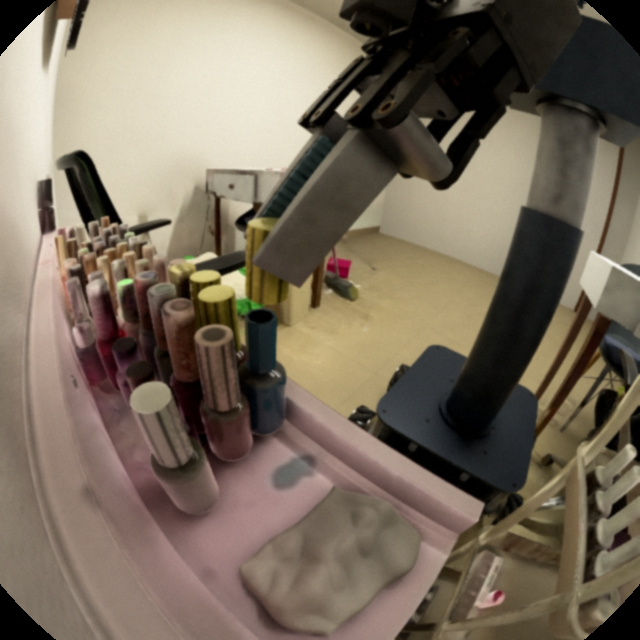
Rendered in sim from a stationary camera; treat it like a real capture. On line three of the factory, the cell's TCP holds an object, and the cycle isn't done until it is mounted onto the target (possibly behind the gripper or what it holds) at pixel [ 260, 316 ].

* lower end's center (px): (266, 293)
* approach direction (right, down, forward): [-0.11, 0.85, 0.51]

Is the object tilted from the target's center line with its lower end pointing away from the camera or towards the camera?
away
